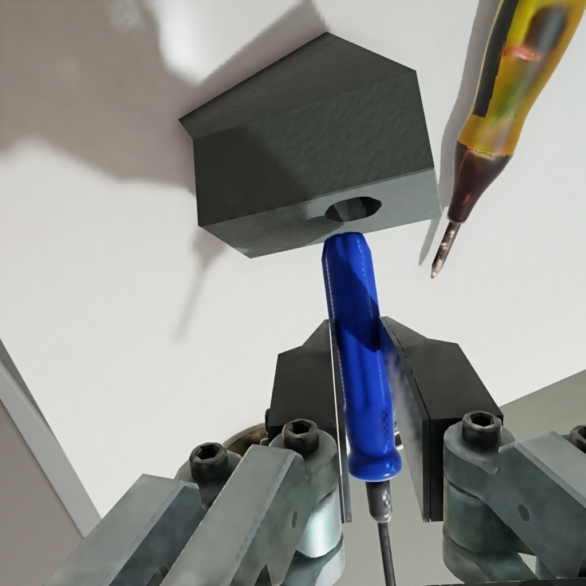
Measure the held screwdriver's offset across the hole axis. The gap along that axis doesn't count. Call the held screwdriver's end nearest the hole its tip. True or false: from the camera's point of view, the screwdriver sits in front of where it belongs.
False
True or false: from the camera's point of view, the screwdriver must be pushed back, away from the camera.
False
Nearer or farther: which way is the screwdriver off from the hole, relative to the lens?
Farther
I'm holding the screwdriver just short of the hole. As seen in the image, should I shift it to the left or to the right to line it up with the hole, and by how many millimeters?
To the right, 3.5 mm
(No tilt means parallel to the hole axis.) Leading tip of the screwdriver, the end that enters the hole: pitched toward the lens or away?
Toward the lens
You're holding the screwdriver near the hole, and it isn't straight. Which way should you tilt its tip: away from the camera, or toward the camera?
away
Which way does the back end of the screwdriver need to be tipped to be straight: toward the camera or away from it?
The back end needs to be tipped toward the camera.
